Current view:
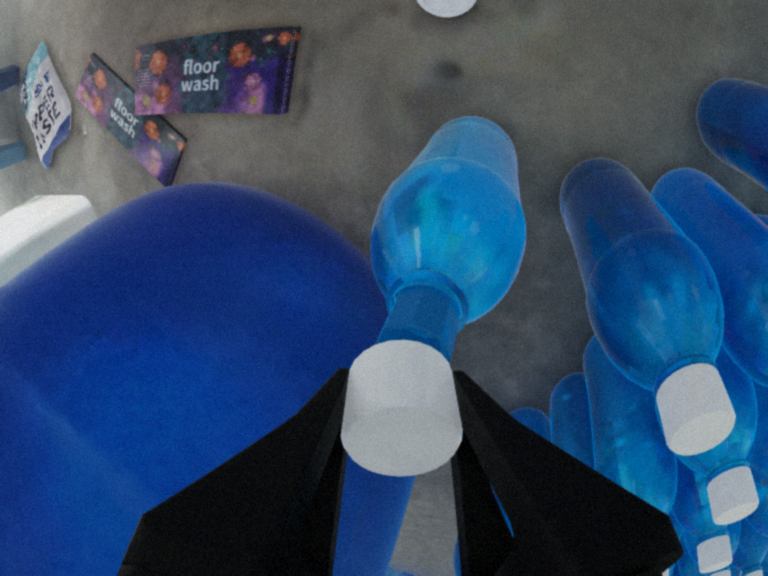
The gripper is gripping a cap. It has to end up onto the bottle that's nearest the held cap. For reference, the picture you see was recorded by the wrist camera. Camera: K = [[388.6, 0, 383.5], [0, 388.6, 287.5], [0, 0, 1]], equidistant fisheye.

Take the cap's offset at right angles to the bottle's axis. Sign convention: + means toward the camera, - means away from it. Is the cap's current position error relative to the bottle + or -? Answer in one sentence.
The error is +.
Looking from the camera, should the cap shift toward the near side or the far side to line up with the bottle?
Far side
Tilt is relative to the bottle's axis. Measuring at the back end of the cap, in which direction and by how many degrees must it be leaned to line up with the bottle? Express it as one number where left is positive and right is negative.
+13.6°
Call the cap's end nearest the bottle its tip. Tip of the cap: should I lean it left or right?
Right.
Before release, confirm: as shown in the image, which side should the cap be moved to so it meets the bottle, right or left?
Right
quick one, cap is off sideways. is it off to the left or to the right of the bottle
to the left
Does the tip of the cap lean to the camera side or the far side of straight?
It leans to the far side, by 9.1°.
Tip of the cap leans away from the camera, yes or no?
Yes
